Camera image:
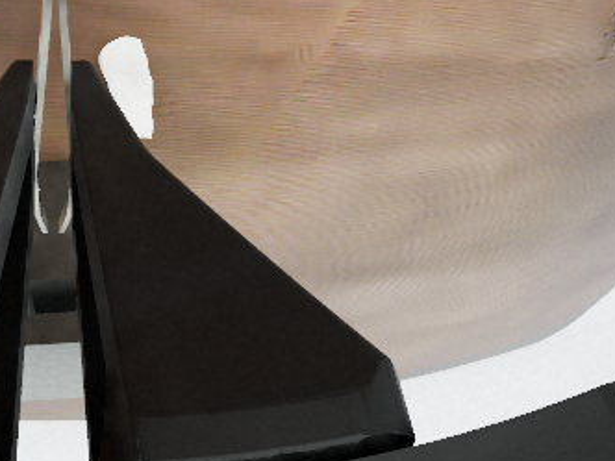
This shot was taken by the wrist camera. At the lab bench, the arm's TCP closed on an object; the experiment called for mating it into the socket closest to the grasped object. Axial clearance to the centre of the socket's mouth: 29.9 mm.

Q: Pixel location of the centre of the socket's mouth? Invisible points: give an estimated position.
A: (52, 295)
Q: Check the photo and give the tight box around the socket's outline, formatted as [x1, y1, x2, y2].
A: [28, 277, 76, 314]
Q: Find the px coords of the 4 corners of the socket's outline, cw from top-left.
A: (28, 280), (74, 277), (76, 311), (30, 314)
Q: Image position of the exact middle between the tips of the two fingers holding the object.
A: (52, 88)
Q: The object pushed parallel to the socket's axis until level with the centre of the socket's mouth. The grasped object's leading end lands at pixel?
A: (60, 289)
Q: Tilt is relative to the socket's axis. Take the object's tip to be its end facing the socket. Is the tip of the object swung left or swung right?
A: It's swung left.
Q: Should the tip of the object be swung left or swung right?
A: It should be swung right.
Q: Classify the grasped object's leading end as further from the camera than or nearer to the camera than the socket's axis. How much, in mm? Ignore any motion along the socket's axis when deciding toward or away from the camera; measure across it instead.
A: 1 mm further
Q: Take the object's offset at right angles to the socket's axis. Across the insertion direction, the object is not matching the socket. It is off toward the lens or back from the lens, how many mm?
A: Back from the lens, 1 mm.
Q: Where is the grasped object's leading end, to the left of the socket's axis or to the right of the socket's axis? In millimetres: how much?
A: 2 mm right
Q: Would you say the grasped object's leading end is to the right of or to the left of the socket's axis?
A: Right
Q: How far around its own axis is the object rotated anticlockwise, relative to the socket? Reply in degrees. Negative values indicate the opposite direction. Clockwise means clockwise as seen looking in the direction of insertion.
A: -2
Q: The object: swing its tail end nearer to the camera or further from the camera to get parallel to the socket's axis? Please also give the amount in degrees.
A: 2° further
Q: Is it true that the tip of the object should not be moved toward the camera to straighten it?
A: No
